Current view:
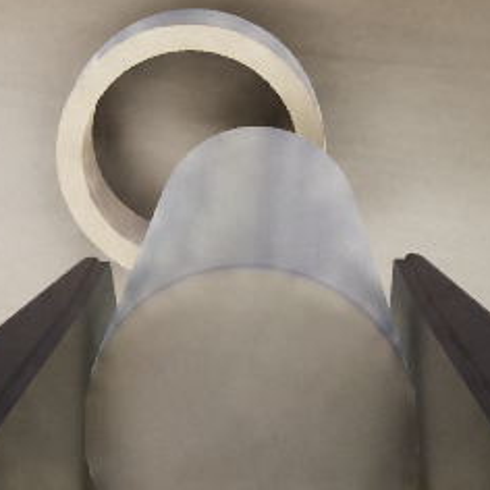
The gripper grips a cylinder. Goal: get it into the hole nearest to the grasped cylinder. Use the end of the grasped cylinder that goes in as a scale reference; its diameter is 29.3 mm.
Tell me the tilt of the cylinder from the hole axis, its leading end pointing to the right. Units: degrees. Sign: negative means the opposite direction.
1

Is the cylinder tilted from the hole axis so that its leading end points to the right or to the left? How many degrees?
1° right

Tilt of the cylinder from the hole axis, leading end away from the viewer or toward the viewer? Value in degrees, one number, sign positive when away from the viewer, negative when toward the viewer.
5

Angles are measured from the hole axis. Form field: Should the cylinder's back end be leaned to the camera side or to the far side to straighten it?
The back end should be leaned 5° to the far side.

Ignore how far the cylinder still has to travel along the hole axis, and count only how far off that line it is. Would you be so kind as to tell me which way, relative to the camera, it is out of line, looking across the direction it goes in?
Away from the camera

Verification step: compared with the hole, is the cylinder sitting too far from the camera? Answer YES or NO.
YES
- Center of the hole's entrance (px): (189, 156)
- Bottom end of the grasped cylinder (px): (257, 224)
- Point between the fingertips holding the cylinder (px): (240, 285)
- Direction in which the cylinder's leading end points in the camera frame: [0.09, -0.11, 0.99]

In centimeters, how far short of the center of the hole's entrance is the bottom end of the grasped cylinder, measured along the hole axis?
Hard to tell from nearly end-on: probably 0.00 to 1.70 cm. A side view would help.
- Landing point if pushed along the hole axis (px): (257, 211)
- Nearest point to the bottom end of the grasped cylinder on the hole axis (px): (188, 167)
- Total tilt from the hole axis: 5°
